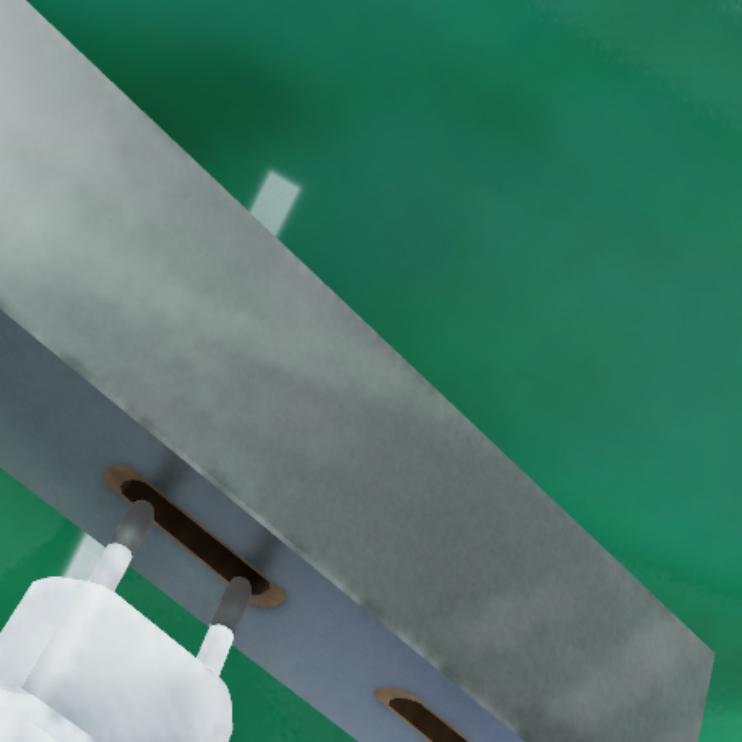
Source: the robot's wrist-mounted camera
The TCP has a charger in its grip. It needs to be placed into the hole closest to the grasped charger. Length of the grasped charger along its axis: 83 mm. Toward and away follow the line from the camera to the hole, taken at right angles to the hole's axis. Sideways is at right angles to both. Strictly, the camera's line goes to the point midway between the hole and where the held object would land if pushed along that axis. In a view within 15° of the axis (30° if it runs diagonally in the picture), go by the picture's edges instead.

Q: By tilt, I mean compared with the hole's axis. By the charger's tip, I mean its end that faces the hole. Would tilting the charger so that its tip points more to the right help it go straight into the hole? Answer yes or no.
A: yes

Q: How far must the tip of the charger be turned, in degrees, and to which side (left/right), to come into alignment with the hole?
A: 5 degrees, right

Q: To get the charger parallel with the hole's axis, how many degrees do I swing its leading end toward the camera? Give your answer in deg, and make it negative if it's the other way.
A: 16

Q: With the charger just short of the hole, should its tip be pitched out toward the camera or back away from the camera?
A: Out toward the camera
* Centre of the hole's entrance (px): (196, 539)
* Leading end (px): (194, 543)
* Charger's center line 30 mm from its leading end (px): (107, 727)
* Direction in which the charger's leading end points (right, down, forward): [0.20, -0.57, 0.80]

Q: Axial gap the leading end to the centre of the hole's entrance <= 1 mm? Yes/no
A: Yes
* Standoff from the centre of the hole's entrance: 0.6 mm
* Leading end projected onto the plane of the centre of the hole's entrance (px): (197, 540)
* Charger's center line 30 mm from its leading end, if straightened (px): (73, 738)
